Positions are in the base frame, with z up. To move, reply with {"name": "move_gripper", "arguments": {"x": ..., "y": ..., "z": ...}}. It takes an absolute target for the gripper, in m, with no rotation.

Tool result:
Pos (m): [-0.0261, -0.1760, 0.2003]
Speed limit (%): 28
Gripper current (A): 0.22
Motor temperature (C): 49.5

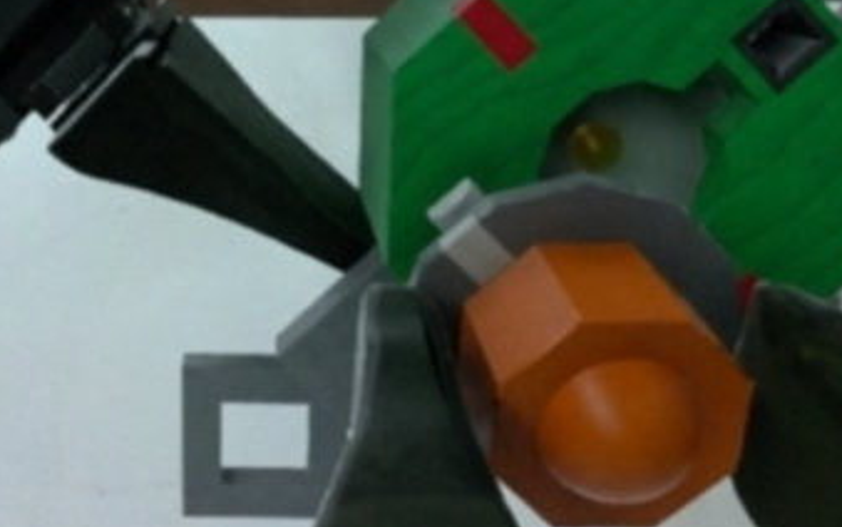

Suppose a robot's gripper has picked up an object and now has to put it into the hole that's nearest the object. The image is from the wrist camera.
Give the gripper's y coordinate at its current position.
-0.1760
